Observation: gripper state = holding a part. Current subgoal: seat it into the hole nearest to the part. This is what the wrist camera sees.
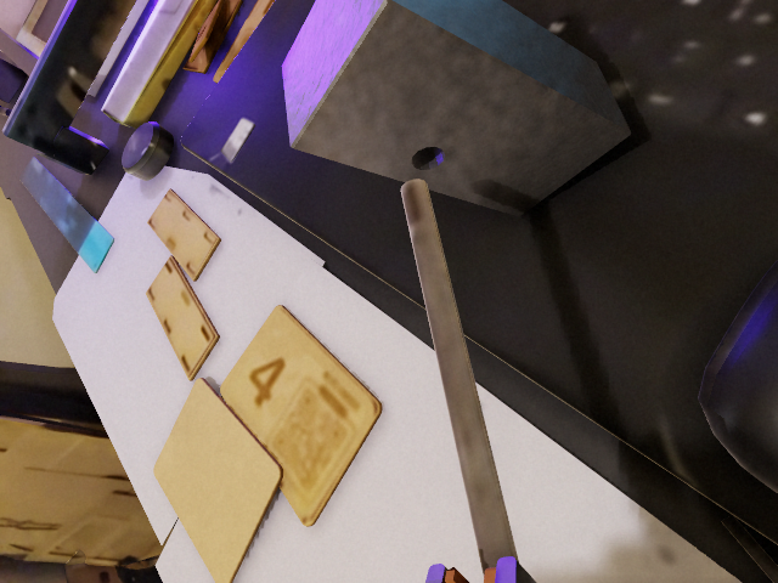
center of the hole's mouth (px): [428, 158]
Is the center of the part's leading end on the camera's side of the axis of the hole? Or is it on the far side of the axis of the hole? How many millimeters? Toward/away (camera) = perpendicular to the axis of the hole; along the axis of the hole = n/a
5 mm to the camera's side
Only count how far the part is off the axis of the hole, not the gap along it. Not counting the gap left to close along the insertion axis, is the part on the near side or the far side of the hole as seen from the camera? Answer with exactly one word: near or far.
near
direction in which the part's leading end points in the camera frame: [-0.17, -0.90, 0.41]
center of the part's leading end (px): [413, 187]
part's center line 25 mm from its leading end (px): [430, 261]
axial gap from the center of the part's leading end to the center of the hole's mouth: 13 mm
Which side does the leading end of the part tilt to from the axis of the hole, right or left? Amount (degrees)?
0.2 deg right
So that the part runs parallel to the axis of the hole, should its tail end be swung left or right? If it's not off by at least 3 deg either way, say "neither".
neither
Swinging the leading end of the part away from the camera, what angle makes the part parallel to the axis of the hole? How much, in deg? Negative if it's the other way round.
+1.1
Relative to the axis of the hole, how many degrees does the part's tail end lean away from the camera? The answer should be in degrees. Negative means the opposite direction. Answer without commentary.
+1.1
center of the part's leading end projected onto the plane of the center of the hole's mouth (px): [406, 153]
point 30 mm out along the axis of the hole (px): [448, 239]
